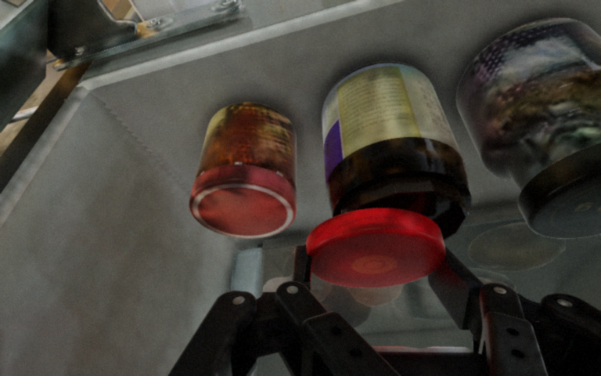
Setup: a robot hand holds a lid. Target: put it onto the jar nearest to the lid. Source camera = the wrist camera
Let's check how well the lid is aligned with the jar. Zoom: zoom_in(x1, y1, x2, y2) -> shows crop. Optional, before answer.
zoom_in(231, 0, 601, 370)
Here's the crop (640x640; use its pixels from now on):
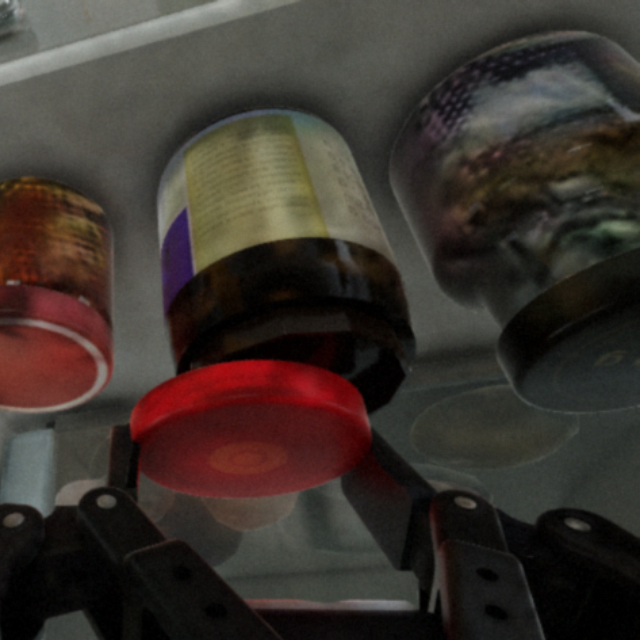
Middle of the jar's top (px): (296, 394)
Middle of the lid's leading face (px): (243, 421)
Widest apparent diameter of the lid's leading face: 234 px
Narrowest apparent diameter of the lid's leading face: 108 px
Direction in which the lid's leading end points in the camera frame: [0.02, -0.80, 0.60]
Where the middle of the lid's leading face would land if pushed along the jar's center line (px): (242, 413)
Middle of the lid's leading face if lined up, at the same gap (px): (298, 402)
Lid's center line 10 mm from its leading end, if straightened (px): (248, 455)
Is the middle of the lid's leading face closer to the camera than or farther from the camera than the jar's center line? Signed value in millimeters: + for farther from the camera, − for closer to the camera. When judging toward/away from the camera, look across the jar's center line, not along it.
6.7
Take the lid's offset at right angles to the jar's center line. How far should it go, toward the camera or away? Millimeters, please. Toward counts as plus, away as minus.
+6.7 mm
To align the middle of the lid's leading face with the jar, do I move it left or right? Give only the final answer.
Right
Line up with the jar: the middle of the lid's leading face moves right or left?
Right
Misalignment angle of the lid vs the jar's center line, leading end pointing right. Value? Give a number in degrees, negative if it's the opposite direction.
1
